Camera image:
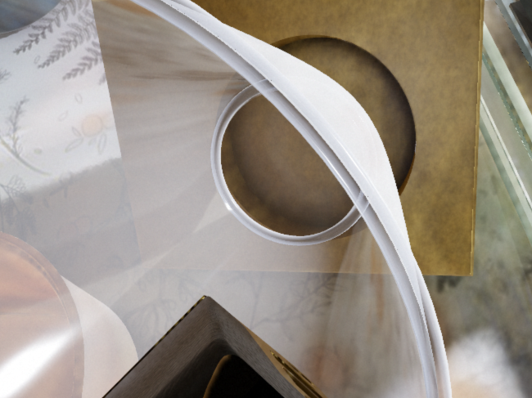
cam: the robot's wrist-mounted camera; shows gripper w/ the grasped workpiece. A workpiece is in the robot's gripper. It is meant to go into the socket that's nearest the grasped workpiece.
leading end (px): [292, 164]
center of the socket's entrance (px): [311, 144]
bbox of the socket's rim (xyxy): [215, 34, 415, 240]
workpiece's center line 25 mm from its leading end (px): [263, 189]
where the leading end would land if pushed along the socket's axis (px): [294, 162]
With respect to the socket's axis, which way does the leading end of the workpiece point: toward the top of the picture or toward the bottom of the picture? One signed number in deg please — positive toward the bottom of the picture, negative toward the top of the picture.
-2
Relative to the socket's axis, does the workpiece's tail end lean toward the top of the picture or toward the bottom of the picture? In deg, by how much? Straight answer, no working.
2° down
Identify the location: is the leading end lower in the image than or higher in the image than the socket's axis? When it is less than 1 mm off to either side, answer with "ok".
lower
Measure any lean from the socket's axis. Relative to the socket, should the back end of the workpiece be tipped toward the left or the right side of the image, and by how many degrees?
Toward the right side, 2 degrees
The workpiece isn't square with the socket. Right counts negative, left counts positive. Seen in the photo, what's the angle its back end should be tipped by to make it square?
-2°
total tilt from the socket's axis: 3°
